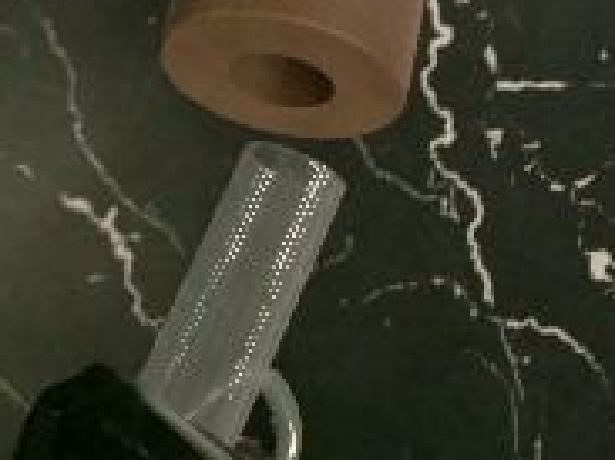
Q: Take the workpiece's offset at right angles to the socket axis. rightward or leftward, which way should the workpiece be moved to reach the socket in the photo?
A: leftward
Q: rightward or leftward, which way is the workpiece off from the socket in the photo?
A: rightward
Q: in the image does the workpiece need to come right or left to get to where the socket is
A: left
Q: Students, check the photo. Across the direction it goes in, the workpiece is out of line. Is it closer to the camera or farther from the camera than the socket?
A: Closer
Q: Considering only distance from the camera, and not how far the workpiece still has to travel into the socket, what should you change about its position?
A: Move it farther from the camera
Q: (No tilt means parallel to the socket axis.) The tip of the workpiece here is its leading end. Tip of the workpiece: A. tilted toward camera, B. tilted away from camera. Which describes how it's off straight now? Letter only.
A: A
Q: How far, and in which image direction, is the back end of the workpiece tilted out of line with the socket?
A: 11° to the left
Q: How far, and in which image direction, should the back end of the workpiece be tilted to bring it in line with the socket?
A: 11° to the right
